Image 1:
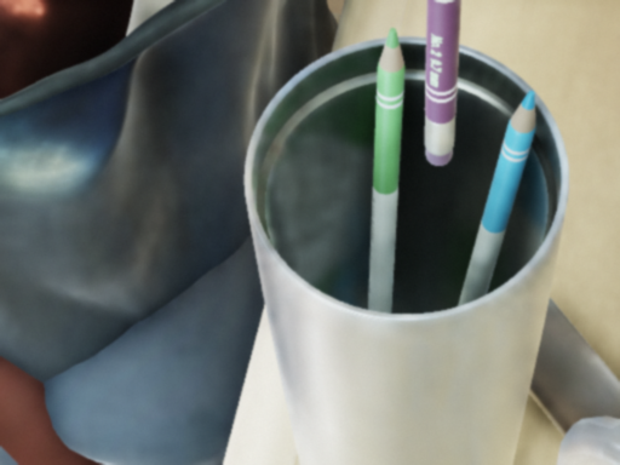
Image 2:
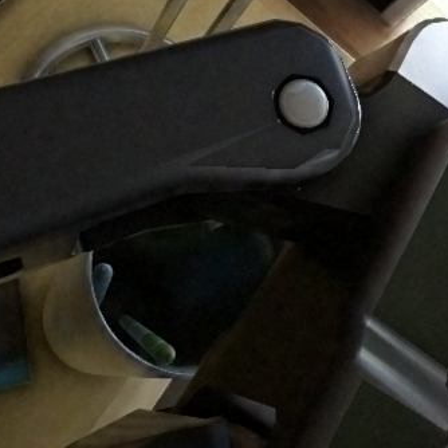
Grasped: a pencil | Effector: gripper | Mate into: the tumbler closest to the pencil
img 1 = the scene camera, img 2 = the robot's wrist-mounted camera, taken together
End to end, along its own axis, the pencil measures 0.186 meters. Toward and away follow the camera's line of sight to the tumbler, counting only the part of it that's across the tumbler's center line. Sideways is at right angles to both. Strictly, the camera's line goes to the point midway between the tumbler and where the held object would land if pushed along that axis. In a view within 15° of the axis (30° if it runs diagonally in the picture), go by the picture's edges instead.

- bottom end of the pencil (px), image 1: [438, 156]
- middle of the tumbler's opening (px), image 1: [406, 172]
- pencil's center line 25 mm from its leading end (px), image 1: [440, 101]
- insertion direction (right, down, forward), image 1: [0.04, 0.45, 0.89]
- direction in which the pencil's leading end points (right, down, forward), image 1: [0.04, 0.45, 0.89]
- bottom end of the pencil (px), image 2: [207, 222]
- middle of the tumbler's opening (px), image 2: [196, 264]
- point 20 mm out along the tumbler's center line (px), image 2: [213, 256]
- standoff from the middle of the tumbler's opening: 23.6 mm
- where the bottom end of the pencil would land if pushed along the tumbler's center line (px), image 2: [188, 235]
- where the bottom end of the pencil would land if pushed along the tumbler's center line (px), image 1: [437, 204]
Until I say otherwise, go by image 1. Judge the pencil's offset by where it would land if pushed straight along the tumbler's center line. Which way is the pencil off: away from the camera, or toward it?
toward
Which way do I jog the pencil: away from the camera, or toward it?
away
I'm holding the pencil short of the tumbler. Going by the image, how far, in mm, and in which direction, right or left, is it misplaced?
7.7 mm, right
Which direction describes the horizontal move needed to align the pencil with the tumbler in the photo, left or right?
Left
